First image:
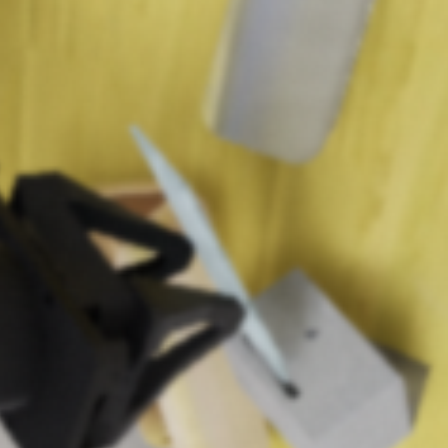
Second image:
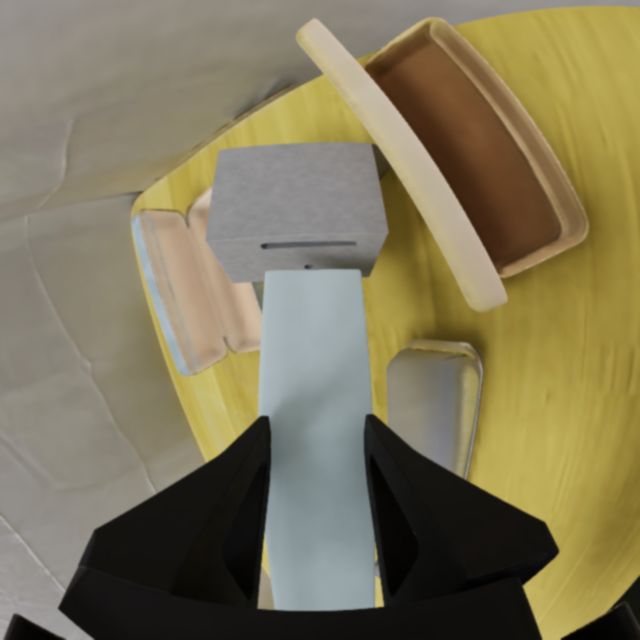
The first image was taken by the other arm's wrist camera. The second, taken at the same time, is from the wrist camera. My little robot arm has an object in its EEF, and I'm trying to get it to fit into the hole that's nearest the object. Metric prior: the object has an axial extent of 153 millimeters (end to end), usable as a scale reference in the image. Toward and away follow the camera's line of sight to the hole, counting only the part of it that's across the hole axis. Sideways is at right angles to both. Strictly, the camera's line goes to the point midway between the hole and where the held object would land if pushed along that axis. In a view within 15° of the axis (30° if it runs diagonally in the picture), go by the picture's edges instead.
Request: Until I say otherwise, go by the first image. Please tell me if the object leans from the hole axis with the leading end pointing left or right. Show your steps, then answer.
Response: Leading end at (261, 349)
50 mm back along its center line: (232, 297)
If it were straight, that would be at (240, 289)
The difference has a component of 9.9 px left
At about 2.4 px/mm, that's 9.9 / 2.4 = 4.1 mm
Its back end leans asin(4.1 / 50) = 5° that way, so its leading end points right
Answer: Right

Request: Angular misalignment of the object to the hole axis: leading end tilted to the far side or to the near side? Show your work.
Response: Leading end at (261, 349)
50 mm back along its center line: (232, 297)
If it were straight, that would be at (240, 289)
The difference has a component of 5.1 px to the near side
At about 2.01 px/mm, that's 5.1 / 2.01 = 2.5 mm
Its back end leans asin(2.5 / 50) = 3° that way, so its leading end points to the far side
Answer: Far side

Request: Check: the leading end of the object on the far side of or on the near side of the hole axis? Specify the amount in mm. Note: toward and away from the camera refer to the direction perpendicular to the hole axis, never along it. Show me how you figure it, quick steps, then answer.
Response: The first image: leading end at (261, 349), hole at (268, 365)
The second image: leading end at (313, 270), hole at (309, 243)
Let g be the gap along the axis, d the offset away from the first image's camera, and s the offset to the right in the first image
s ≈ -0.5 mm
In the first image it looks 8.0 mm out along the axis: 0.51 g + 0.86 d = 8.0
In the second image it looks 11.6 mm out along the axis: 0.88 g + 0.16 d + 0.45 s = 11.6
Solving: g = 13.2 mm, d = 1.5 mm
Answer: 1.5 mm to the far side

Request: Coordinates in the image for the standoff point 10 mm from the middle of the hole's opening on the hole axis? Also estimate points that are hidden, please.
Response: (264, 354)

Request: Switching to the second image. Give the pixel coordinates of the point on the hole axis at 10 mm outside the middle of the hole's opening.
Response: (309, 263)

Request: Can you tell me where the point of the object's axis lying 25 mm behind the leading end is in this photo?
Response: (315, 324)

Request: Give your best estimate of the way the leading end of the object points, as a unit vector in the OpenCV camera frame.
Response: [-0.03, -0.94, 0.35]

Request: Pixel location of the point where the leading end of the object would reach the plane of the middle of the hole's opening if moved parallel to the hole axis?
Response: (312, 243)

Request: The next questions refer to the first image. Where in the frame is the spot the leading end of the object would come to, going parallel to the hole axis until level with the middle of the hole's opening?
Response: (266, 363)
